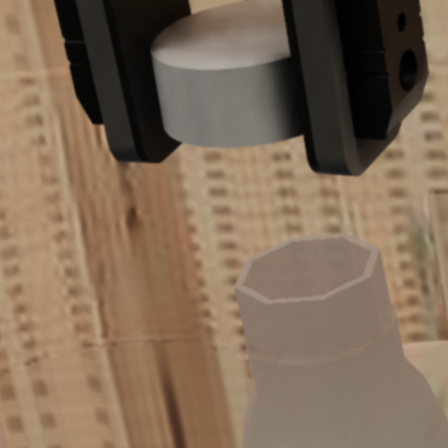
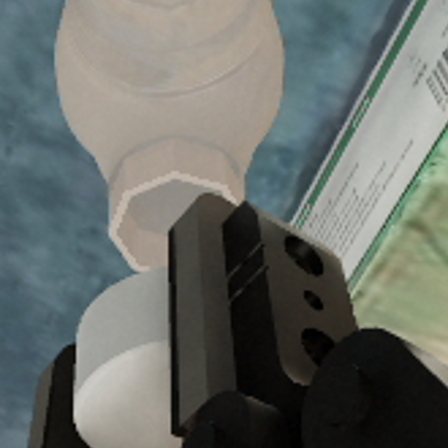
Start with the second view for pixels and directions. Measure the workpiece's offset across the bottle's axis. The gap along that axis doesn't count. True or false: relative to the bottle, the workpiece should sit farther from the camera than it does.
True

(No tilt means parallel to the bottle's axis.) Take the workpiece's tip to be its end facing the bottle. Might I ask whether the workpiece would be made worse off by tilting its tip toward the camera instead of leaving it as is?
Yes

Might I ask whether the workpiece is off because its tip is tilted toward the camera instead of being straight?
Yes
